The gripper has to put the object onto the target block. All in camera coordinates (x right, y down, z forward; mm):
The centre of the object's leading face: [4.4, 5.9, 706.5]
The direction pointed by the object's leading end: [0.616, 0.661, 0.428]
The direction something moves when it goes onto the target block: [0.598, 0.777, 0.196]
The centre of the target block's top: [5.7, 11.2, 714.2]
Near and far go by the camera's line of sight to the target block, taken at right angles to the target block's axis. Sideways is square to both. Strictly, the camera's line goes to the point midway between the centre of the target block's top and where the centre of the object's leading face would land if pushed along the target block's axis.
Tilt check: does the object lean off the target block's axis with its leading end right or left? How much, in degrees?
5° right
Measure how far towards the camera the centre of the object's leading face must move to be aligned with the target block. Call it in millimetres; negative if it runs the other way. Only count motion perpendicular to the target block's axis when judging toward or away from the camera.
-6.6
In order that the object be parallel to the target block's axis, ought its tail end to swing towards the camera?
No
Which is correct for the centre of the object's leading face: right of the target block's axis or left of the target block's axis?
Right
